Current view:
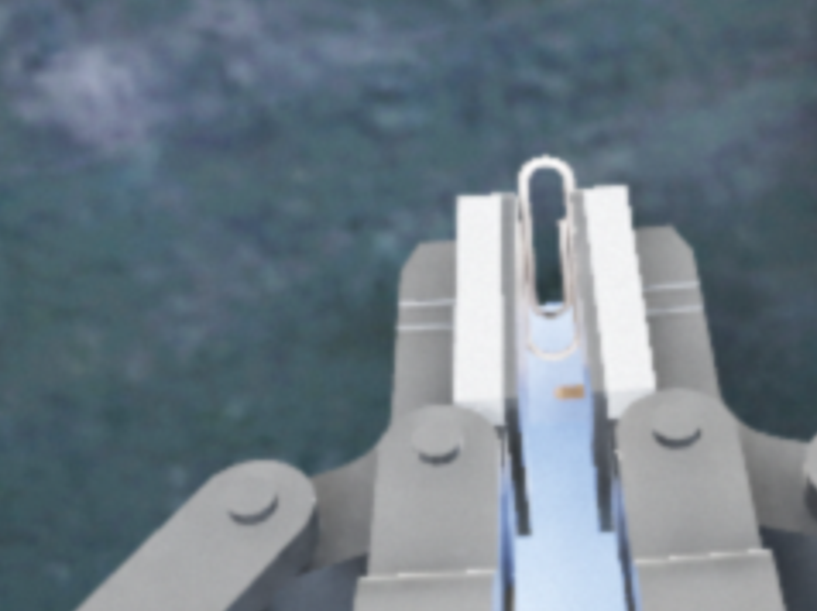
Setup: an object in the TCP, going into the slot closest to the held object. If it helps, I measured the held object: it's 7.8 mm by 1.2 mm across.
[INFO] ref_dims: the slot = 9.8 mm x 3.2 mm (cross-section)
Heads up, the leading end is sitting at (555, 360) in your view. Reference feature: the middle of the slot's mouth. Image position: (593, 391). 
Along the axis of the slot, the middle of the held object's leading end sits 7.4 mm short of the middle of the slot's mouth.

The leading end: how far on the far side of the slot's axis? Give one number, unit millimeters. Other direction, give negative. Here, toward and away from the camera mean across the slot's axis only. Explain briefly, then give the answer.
Leading end at (555, 360), slot at (593, 391)
Gap along the axis ≈ 7.4 mm
Pushed straight in, it lands at (557, 408)
Its miss has a component of 16.0 px toward the camera
Scale that way ≈ 4.17 px/mm
Offset = 16.0 / 4.17 = 3.8 mm
Answer: -3.8
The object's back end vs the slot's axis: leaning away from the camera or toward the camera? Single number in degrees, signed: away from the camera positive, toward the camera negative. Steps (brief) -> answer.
If it were straight, the object would be seen about 58° from end-on
It's seen about 59° from end-on
Its back end leans 59 - 58 = 1° away from the camera, so its leading end points toward the camera
Answer: 1
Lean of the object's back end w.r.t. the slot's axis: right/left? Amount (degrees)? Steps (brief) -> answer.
Leading end at (555, 360)
20 mm back along its center line: (544, 220)
If it were straight, that would be at (547, 221)
The difference has a component of 3.1 px left
At about 8.21 px/mm, that's 3.1 / 8.21 = 0.4 mm
Its back end leans asin(0.4 / 20) = 1° that way, so its leading end points right
Answer: Left, 1 degree
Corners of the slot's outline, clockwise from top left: (556, 386), (629, 382), (631, 395), (556, 399)
